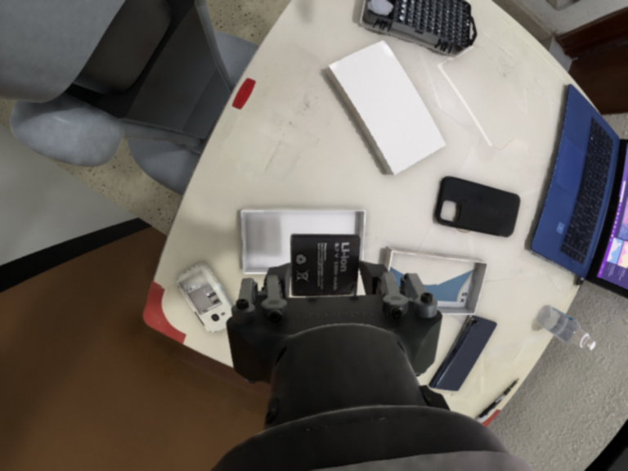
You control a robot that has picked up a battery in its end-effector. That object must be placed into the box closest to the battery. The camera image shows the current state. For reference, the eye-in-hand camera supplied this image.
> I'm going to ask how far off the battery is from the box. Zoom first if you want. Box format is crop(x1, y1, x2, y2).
crop(170, 120, 410, 360)
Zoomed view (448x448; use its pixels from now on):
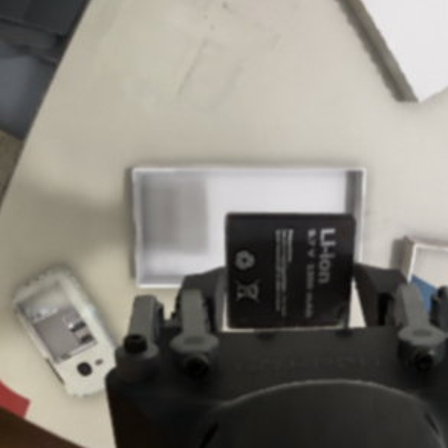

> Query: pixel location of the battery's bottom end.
(288, 270)

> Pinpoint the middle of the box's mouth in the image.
(249, 228)

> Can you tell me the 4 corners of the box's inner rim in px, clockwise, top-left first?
(133, 170), (363, 170), (358, 283), (138, 285)

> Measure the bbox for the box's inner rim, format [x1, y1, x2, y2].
[133, 170, 363, 285]

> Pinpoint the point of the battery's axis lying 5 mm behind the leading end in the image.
(289, 274)

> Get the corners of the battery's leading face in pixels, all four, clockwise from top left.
(225, 211), (354, 212), (346, 323), (227, 322)

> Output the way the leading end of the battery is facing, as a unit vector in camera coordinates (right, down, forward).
[-0.01, -0.30, 0.95]

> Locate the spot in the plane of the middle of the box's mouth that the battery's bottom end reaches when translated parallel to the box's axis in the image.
(268, 205)

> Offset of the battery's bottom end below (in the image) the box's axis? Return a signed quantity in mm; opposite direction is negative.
-15.9

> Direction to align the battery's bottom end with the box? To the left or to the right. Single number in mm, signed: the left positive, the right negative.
13.6

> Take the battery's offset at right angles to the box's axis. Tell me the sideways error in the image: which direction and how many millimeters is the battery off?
Right, 13.6 mm

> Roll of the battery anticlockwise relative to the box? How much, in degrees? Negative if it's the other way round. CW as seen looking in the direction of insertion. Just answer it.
0
